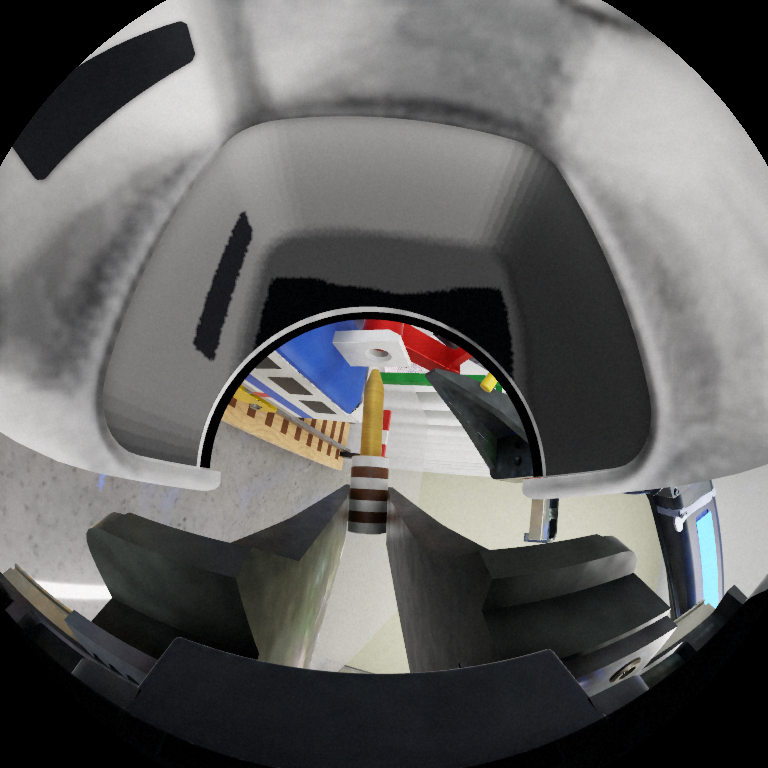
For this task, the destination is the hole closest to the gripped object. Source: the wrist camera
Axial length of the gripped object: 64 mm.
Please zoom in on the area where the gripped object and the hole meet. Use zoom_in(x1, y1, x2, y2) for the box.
zoom_in(310, 320, 440, 450)
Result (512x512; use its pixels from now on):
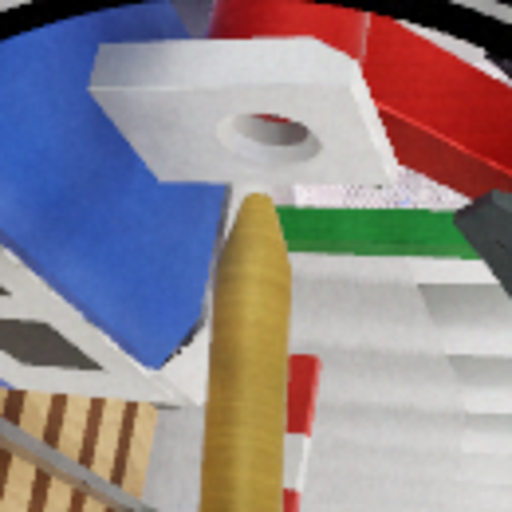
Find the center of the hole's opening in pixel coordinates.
(269,138)
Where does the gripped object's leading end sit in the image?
(257,199)
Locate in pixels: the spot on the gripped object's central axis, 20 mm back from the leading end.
(247,386)
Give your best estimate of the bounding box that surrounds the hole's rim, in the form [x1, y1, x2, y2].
[223, 115, 315, 159]
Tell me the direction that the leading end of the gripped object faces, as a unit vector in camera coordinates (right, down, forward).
[0.04, -0.93, 0.37]
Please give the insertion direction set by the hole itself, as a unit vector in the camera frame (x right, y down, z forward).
[0.17, -0.91, 0.37]
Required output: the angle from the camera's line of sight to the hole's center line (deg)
63
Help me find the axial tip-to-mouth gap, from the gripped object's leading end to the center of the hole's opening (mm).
8.3
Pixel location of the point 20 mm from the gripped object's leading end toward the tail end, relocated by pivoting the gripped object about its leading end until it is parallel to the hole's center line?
(220,382)
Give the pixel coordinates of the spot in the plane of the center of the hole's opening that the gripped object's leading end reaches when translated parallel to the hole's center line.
(272,129)
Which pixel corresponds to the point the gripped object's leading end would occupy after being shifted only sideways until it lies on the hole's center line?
(255,207)
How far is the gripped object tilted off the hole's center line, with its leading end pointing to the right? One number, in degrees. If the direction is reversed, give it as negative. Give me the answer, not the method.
-8
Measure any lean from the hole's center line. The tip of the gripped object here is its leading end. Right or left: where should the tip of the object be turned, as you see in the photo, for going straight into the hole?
right
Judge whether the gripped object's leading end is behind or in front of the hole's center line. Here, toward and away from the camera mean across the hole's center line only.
In front
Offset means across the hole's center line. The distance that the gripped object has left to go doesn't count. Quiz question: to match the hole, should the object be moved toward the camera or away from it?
Away from it
